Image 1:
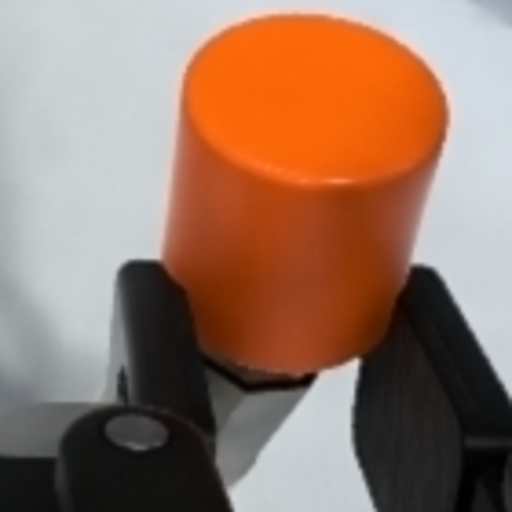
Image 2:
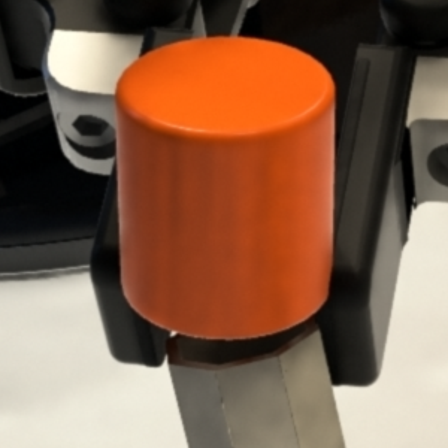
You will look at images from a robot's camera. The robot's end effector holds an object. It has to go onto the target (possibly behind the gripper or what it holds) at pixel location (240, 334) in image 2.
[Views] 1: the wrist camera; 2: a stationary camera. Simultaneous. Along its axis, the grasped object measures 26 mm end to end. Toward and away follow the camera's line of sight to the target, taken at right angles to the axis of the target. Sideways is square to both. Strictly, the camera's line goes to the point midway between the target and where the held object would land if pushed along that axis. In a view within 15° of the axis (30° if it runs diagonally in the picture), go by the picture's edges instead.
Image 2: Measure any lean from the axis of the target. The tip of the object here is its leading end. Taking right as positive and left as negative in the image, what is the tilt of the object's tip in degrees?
-10.7°
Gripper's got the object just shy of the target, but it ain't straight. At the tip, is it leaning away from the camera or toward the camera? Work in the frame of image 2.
Away
